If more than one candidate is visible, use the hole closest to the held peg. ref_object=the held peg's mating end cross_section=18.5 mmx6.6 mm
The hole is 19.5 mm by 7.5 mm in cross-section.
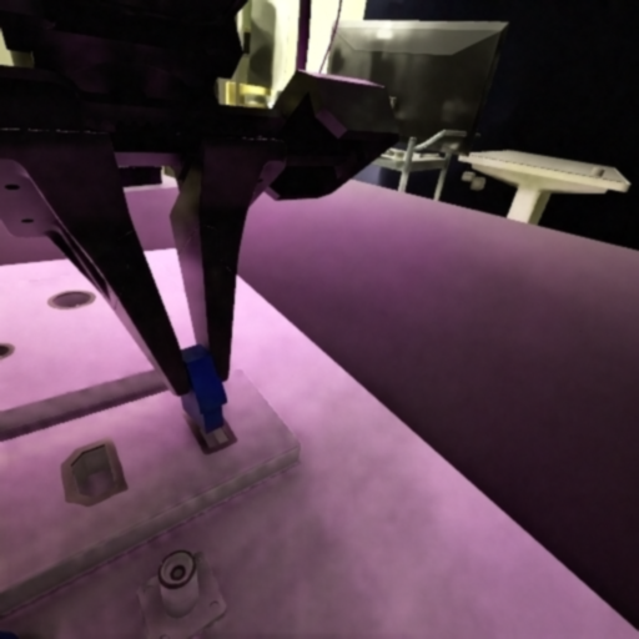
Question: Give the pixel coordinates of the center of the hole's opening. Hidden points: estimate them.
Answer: (208, 425)

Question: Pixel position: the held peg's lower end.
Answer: (202, 417)

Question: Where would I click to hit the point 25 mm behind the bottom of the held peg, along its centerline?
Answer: (193, 354)

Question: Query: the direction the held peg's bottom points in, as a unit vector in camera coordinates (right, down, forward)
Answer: [-0.01, 0.92, 0.40]

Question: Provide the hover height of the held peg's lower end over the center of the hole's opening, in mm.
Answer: 5.7 mm

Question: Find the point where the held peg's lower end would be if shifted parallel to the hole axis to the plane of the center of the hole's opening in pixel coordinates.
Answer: (203, 428)

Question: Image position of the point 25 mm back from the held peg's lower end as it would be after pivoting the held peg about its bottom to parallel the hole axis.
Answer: (200, 360)

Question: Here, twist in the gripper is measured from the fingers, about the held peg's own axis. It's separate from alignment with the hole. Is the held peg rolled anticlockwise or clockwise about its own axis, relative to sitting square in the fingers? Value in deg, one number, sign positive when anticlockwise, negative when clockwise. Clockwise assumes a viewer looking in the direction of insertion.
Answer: 7

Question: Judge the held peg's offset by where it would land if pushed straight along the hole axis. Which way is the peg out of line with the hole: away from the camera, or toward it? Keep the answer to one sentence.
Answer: It is out of line toward the camera.

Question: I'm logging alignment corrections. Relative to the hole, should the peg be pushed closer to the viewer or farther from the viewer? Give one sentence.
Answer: It should be pushed farther from the viewer.

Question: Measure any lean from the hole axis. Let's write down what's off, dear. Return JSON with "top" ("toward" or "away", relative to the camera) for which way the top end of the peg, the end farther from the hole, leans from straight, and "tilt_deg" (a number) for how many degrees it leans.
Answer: {"top": "away", "tilt_deg": 8}

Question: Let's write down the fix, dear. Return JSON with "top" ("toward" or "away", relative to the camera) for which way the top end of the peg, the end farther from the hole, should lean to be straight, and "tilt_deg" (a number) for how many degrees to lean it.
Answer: {"top": "toward", "tilt_deg": 8}

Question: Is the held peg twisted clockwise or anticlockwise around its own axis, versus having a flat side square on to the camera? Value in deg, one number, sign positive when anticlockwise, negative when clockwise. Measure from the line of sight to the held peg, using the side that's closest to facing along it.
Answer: 21

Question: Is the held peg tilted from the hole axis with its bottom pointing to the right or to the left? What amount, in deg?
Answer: Right, 5 degrees

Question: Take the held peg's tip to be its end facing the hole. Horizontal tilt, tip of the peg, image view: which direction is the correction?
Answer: Left

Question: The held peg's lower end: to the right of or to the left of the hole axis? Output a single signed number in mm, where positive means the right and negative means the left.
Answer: -2.0

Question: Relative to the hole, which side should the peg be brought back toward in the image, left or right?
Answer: Right

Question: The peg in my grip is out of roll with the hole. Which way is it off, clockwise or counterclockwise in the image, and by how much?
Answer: Counterclockwise, by 6°.

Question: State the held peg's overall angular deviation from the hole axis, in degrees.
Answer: 10 degrees
